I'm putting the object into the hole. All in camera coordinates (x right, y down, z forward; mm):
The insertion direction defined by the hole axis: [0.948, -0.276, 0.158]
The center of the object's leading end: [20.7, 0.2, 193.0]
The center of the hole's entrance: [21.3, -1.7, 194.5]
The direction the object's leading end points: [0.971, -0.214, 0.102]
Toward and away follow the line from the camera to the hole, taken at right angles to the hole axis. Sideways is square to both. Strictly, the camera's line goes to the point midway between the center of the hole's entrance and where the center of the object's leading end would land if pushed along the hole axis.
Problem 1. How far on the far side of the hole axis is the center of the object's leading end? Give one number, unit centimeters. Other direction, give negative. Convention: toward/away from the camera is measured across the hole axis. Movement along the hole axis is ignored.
-0.13
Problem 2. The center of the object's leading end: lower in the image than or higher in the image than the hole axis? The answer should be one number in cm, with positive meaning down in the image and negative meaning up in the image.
0.17
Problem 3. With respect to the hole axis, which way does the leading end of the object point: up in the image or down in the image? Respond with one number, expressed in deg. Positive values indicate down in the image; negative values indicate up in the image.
4
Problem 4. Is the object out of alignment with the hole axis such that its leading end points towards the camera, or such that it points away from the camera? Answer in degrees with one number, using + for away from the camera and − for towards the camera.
-3
